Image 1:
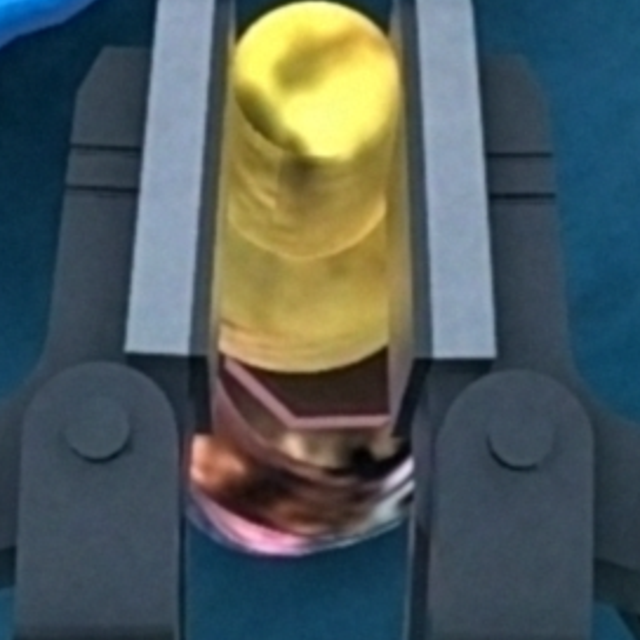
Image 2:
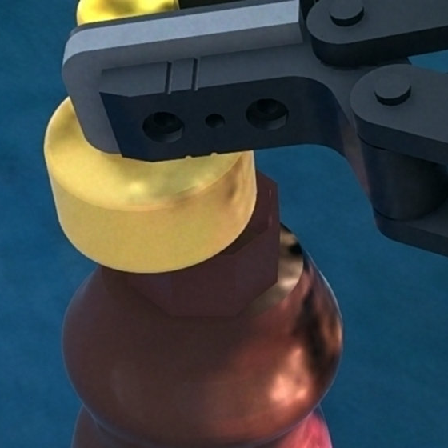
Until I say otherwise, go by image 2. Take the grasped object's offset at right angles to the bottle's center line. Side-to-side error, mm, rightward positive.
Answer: -8.3 mm

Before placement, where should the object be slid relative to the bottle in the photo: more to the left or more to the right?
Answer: It should be slid more to the right.

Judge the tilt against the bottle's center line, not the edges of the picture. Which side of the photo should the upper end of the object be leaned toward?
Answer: The right.

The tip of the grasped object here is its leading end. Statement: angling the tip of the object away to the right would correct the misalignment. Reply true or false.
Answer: false

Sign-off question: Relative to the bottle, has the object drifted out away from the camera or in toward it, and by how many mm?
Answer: In toward the camera, 5.2 mm
